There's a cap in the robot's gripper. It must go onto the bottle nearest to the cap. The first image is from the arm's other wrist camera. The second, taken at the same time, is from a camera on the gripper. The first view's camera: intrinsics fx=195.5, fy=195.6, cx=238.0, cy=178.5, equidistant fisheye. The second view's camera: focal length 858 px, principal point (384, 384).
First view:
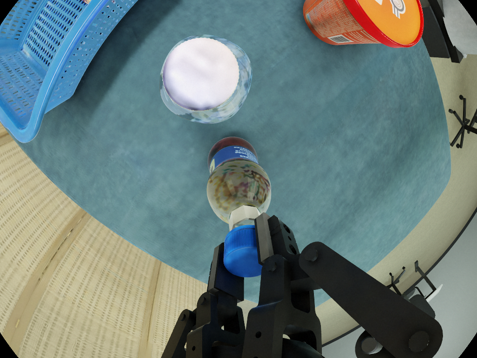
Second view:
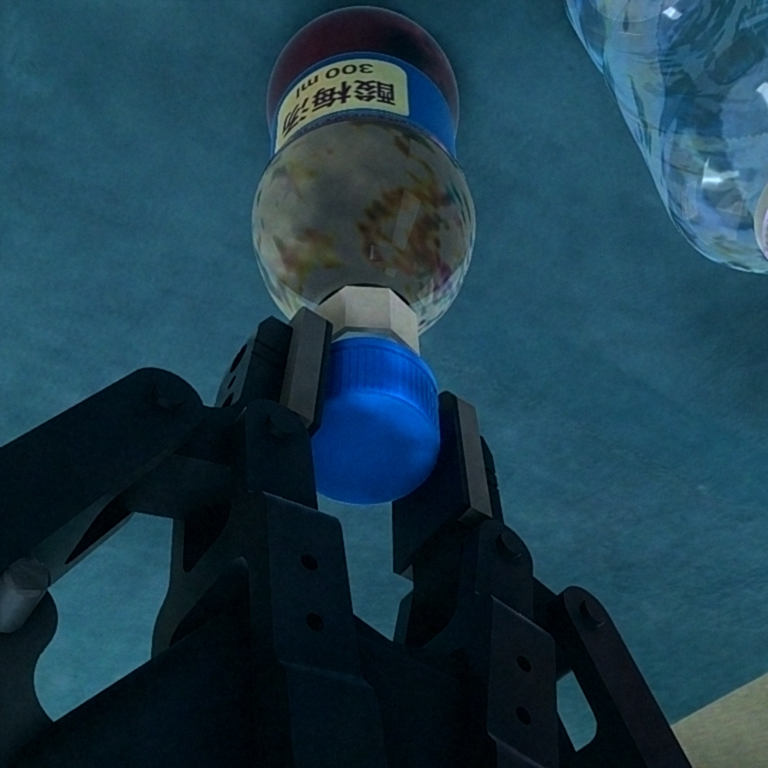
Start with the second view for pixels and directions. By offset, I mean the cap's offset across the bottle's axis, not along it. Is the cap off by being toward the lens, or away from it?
Toward the lens, 1.6 mm.
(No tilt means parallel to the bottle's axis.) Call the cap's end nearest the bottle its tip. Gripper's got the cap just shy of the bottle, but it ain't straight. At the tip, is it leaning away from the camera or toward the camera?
Away
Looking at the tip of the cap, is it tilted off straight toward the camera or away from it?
Away
